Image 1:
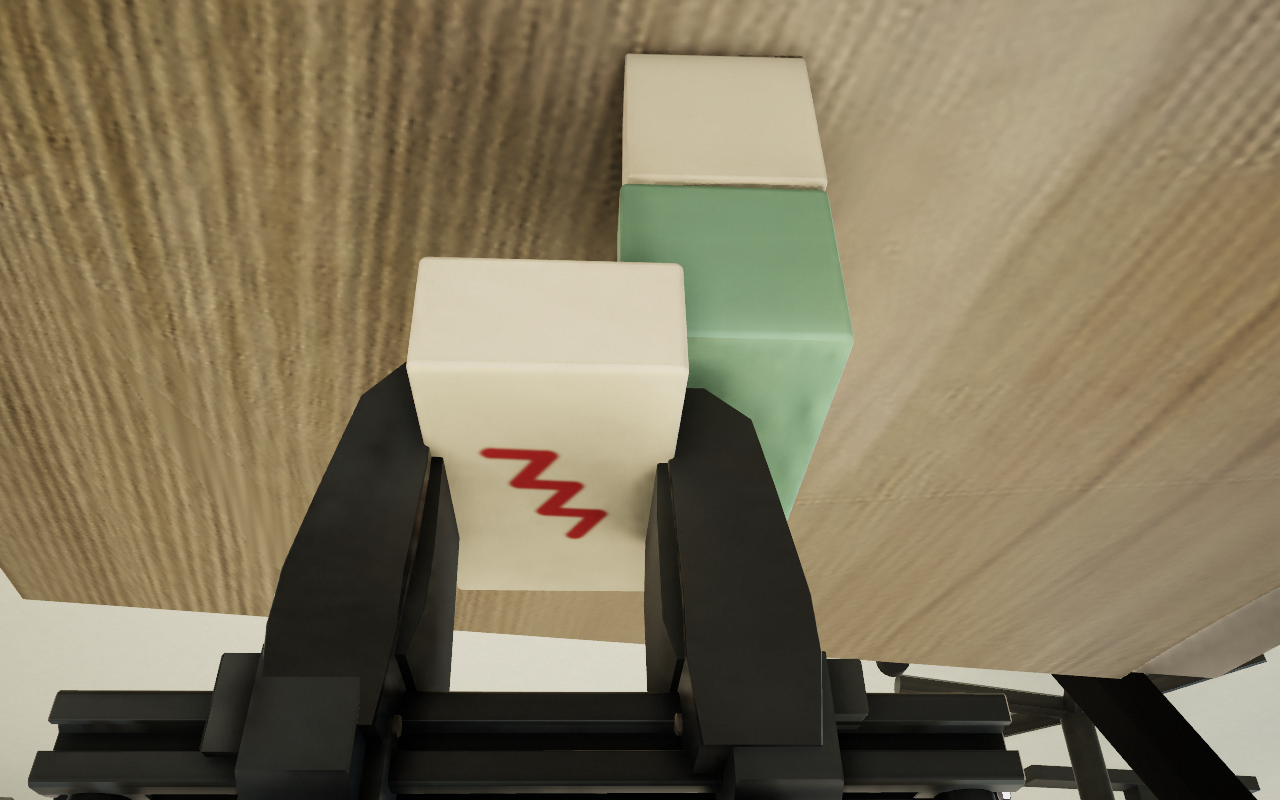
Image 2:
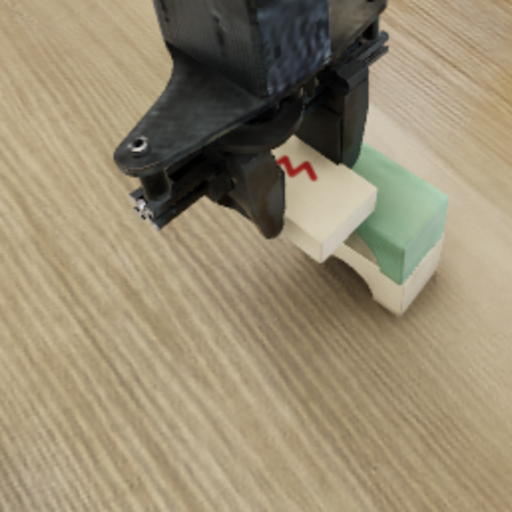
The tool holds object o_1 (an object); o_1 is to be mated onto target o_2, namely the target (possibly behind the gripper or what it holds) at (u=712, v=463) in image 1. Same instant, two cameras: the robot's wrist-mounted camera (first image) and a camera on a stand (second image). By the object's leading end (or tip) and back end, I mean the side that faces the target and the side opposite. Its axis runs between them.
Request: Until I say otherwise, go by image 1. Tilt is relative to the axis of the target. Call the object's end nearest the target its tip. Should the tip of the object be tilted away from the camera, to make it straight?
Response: Yes
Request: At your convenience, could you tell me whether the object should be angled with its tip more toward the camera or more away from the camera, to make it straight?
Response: Away
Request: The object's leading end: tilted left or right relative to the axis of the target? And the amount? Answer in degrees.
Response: 0°
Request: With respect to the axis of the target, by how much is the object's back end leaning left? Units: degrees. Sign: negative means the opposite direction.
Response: 0
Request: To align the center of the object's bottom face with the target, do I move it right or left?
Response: right
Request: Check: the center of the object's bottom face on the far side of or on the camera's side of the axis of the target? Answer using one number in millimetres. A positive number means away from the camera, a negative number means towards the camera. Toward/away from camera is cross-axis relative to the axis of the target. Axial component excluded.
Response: -20.3
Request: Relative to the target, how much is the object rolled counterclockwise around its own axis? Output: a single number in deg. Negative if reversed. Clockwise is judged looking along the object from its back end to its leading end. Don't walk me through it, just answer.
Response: 0
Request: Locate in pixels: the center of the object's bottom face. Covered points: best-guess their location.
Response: (555,403)
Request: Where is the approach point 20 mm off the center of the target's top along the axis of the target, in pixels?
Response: (720,584)
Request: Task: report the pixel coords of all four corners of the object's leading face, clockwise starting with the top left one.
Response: (418,253), (687,260), (648,505), (464,503)
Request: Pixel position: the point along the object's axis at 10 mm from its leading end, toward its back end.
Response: (554,468)
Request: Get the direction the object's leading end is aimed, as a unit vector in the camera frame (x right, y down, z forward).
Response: [-0.02, -0.84, 0.54]
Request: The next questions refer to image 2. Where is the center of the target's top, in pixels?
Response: (367,181)
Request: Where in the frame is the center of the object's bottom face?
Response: (289,192)
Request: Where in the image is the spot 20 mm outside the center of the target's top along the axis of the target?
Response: (369,150)
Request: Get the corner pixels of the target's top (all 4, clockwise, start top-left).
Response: (282,167), (336,122), (451,195), (404,250)
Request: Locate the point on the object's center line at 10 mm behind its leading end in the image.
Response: (289,176)
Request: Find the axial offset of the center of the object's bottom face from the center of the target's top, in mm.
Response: 2.5
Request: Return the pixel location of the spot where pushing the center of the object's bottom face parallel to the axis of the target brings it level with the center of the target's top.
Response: (290,195)
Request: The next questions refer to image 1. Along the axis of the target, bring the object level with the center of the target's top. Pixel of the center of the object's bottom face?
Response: (556,388)
